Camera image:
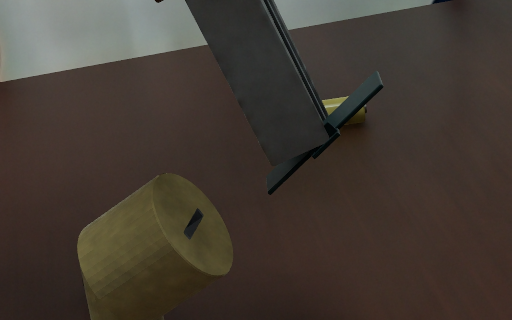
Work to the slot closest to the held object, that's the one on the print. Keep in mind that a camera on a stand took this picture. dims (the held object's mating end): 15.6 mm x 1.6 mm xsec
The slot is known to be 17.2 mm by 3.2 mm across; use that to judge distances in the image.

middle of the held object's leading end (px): [267, 186]
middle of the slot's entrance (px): [193, 223]
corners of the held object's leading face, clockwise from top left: [265, 176], [268, 179], [270, 196], [266, 193]
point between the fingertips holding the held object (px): [298, 135]
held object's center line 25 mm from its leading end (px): [319, 136]
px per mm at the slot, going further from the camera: 1.4
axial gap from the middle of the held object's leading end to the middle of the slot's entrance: 29.1 mm
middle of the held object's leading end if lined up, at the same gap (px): [256, 180]
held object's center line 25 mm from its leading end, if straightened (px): [323, 148]
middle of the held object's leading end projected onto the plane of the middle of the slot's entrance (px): [205, 228]
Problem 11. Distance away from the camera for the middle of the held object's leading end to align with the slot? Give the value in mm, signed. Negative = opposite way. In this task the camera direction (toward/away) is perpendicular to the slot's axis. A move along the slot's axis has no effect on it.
-5.2
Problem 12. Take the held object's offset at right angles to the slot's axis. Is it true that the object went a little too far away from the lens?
Yes
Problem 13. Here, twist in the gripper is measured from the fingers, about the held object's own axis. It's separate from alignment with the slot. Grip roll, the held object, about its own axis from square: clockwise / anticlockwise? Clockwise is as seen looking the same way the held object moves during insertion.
anticlockwise
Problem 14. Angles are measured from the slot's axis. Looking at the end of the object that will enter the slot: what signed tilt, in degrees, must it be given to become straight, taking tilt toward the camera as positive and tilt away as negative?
-11°
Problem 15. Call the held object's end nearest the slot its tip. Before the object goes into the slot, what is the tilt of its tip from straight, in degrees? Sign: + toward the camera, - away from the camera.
+11°
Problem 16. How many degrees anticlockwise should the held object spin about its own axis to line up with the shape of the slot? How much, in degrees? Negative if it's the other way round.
-7
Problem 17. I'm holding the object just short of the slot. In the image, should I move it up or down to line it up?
up
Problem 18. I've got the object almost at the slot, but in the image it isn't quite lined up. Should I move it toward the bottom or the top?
top
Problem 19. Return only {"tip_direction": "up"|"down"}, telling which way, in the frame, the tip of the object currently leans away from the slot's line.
{"tip_direction": "down"}
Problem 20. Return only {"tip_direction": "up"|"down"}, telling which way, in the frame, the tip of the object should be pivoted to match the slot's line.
{"tip_direction": "up"}
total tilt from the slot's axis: 14°
